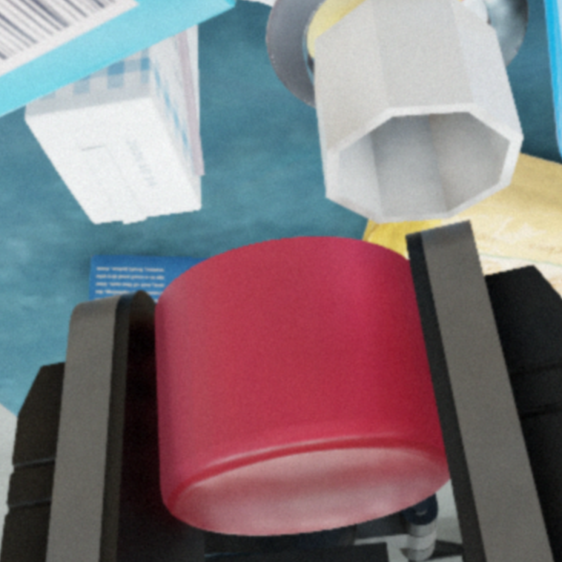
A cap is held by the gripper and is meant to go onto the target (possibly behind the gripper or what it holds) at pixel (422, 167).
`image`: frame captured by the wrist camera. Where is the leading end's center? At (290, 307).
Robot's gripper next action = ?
Tilt the cap's rear end 2 deg left, pivoting on its leading end. Shift the cap 16.8 mm right and 1.4 mm to the near side. Then push it straight on.
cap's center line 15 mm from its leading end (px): (307, 438)
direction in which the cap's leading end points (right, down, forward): [-0.13, -0.83, 0.55]
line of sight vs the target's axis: 54 deg
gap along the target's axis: 15.5 mm
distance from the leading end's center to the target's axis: 16.9 mm
